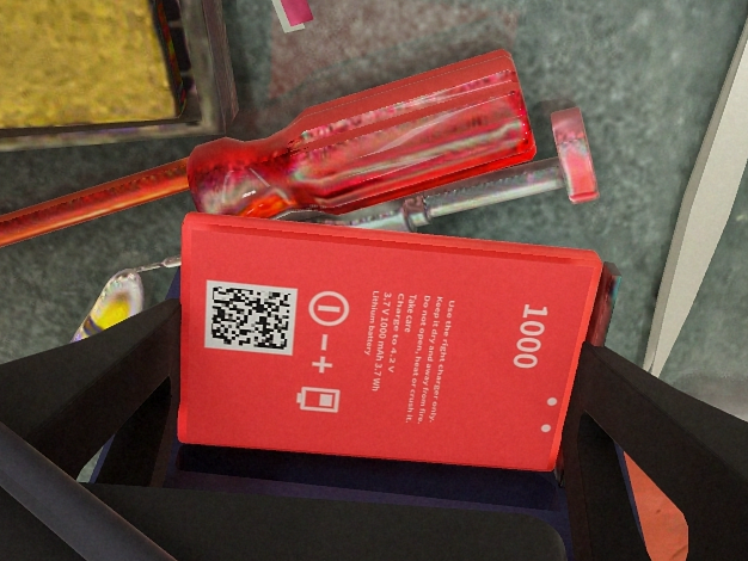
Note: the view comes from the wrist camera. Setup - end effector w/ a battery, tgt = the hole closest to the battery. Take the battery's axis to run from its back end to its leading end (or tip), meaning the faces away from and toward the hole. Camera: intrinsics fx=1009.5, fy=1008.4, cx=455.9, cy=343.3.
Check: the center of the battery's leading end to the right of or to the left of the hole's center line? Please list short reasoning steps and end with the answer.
Leading end at (377, 457), hole at (371, 472)
Gap along the axis ≈ 7.3 mm
Pushed straight in, it lands at (373, 487)
Its miss has a component of 3.6 px right
Scale that way ≈ 5.44 px/mm
Offset = 3.6 / 5.44 = 0.7 mm
So: right
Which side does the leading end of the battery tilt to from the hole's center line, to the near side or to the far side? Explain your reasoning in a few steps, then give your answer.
If it were straight, the battery would be seen about 49° from end-on
It's seen about 55° from end-on
Its back end leans 55 - 49 = 6° to the far side, so its leading end points to the near side
So: near side
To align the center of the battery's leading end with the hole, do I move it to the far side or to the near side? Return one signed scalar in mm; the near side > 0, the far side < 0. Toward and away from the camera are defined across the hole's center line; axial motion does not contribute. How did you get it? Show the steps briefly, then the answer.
Leading end at (377, 457), hole at (371, 472)
Gap along the axis ≈ 7.3 mm
Pushed straight in, it lands at (373, 487)
Its miss has a component of 15.1 px to the near side
Scale that way ≈ 3.68 px/mm
Offset = 15.1 / 3.68 = 4.1 mm
So: -4.1
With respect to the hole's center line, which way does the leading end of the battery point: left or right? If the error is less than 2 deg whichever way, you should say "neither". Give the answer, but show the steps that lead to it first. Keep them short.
Leading end at (377, 457)
30 mm back along its center line: (396, 308)
If it were straight, that would be at (398, 318)
The difference has a component of 3.2 px left
At about 6.14 px/mm, that's 3.2 / 6.14 = 0.5 mm
Its back end leans asin(0.5 / 30) = 1° that way, so its leading end points right
So: neither
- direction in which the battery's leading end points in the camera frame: [-0.14, 0.87, 0.47]
